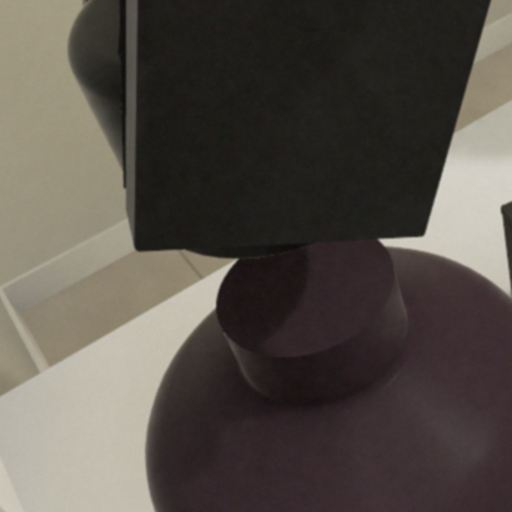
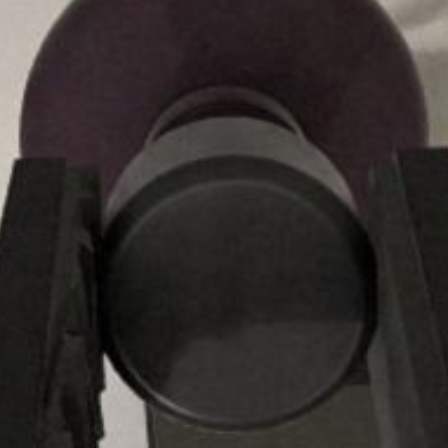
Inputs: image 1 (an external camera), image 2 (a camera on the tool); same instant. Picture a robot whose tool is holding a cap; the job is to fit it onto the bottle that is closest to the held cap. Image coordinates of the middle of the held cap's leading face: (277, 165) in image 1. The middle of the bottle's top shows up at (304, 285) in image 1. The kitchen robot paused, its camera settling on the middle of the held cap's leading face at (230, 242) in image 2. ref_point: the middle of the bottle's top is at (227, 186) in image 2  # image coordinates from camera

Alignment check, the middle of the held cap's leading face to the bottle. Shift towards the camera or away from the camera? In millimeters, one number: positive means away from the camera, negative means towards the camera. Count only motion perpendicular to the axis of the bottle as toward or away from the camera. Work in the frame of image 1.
-0.1
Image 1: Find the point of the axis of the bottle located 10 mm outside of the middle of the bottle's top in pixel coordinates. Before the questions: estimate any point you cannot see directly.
(286, 234)
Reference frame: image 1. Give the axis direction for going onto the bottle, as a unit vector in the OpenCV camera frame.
[0.14, 0.68, 0.72]
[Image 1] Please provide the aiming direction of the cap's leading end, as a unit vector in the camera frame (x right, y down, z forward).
[0.14, 0.69, 0.72]
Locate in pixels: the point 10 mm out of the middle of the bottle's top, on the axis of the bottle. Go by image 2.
(228, 205)
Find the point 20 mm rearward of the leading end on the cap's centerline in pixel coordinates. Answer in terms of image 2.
(234, 293)
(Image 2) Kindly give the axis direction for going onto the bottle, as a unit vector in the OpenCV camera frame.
[0.04, -0.15, 0.99]
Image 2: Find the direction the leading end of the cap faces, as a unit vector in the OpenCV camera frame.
[0.04, -0.16, 0.99]
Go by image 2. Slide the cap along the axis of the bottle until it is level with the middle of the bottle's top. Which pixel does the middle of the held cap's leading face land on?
(227, 199)
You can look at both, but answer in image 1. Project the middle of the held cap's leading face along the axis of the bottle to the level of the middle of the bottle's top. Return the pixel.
(317, 280)
